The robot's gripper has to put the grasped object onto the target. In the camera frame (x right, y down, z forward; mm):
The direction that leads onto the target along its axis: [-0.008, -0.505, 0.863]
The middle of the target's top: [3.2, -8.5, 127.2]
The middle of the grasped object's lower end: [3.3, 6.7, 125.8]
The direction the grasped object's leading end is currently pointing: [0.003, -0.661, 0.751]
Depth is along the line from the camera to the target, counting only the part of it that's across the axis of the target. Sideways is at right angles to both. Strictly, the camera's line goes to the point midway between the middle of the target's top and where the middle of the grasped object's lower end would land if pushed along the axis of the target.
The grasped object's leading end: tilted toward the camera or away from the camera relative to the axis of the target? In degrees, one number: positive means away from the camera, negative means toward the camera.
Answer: -11
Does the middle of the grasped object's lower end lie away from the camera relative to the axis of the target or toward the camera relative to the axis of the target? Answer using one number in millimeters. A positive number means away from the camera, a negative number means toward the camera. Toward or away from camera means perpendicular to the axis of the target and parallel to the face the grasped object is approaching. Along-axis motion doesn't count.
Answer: 12.4
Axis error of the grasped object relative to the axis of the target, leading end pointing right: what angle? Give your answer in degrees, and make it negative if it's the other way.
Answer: 1
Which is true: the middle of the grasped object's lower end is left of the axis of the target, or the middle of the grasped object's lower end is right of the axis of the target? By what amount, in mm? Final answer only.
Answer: 0.7 mm left
